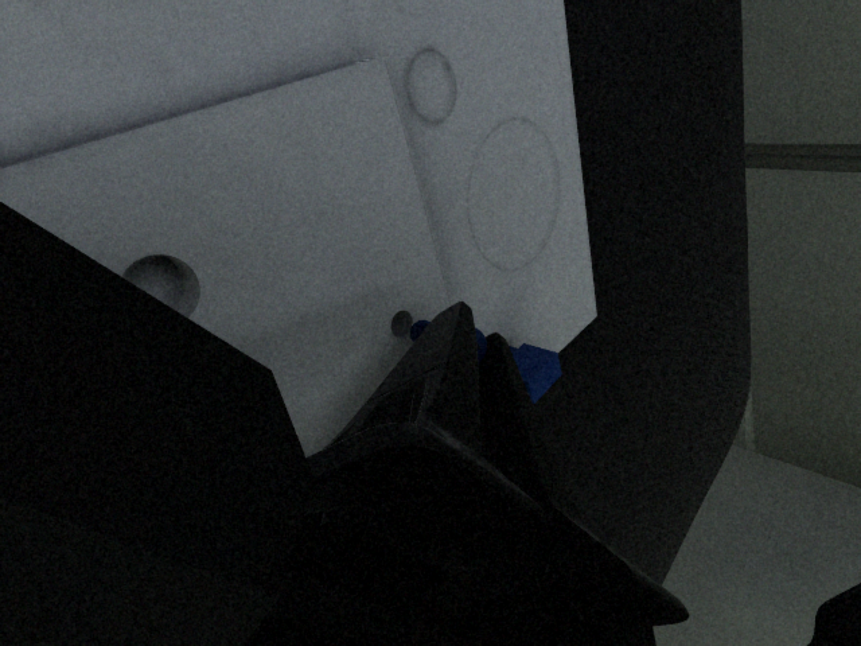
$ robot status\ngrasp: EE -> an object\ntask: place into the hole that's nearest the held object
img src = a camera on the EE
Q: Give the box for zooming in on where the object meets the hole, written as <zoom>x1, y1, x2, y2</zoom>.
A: <zoom>340, 270, 480, 410</zoom>
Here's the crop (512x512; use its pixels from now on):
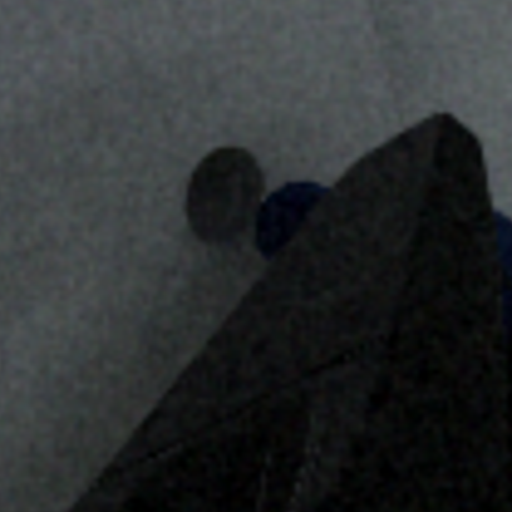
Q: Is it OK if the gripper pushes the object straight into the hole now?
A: Not yet. Swing the object's back end 12 degrees away from the camera, pivoting on its leading end. Shift the object 0.6 mm up in the image and 4.7 mm towards the camera. Then push it straight in.
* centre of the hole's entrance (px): (226,195)
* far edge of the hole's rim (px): (261,207)
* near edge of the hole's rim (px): (189,184)
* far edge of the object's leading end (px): (330,236)
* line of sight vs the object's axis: 32 degrees
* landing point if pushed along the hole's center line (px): (260,213)
